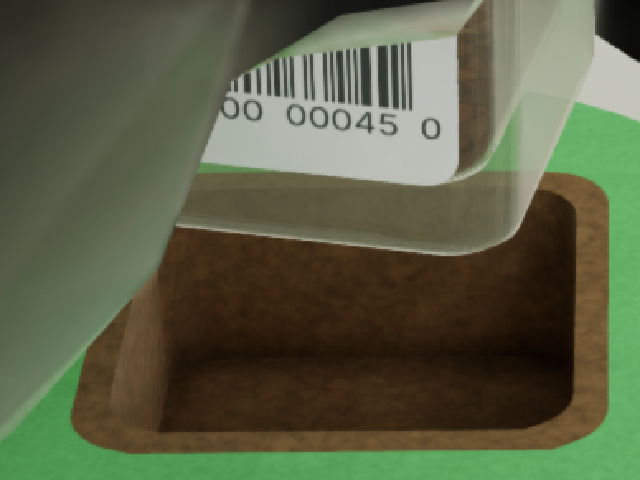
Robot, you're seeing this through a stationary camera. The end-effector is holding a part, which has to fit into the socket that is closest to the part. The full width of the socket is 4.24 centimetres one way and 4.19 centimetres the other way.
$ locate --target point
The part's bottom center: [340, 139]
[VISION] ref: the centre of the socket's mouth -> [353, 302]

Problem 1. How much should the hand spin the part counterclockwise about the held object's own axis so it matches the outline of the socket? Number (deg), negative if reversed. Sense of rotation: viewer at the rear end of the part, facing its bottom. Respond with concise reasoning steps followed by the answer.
Across its bottom, its midline runs from [129, 116] to [554, 161]
Matched to the socket, that would run from [119, 137] to [559, 140]
So it's rolled about 11° clockwise
Final answer: 11
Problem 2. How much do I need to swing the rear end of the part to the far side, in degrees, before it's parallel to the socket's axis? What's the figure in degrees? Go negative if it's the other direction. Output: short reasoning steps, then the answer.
Bottom at [340, 139]
10 mm back along its center line: [336, 41]
If it were straight, that would be at [334, 43]
The difference has a component of 1.1 px to the far side
At about 5.23 px/mm, that's 1.1 / 5.23 = 0.2 mm
Its rear end leans asin(0.2 / 10) = 1° that way, so its bottom points to the near side
Final answer: -1
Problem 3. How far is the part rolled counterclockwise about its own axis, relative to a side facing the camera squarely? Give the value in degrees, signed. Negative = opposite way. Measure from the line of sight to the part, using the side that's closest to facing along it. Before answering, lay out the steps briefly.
Across its bottom, its midline runs from [129, 116] to [554, 161]
Square to the camera, that would run from [117, 146] to [559, 131]
So it's rolled about 16° clockwise
Final answer: -16
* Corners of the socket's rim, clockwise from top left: [157, 189], [577, 186], [572, 428], [101, 433]
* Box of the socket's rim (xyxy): [101, 186, 577, 433]
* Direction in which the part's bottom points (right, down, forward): [-0.02, 0.87, 0.50]
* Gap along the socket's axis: 17.7 mm
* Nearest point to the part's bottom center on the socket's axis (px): [344, 139]
